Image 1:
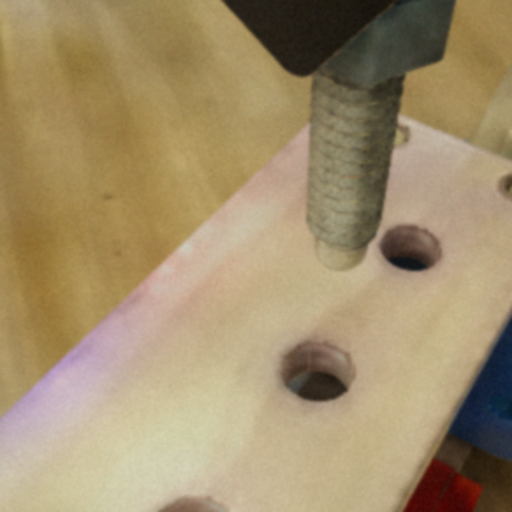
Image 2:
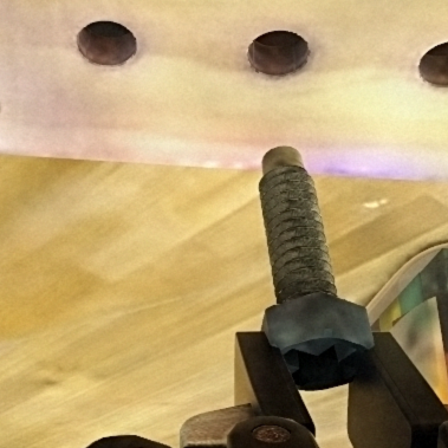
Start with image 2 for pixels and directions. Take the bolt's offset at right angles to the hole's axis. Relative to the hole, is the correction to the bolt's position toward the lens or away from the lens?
Away from the lens
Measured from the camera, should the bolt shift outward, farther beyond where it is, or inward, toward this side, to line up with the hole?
Outward
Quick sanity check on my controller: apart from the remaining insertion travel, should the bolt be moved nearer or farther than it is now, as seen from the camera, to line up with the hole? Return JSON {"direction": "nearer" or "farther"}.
{"direction": "farther"}
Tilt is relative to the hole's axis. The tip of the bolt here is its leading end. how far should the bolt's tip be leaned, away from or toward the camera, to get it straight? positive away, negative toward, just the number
-2°
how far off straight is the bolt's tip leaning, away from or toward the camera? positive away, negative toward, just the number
+2°
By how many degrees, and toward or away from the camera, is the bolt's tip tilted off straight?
2 degrees, away from the camera.
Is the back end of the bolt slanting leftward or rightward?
It slants rightward.
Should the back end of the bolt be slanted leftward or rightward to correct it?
It should be slanted leftward.
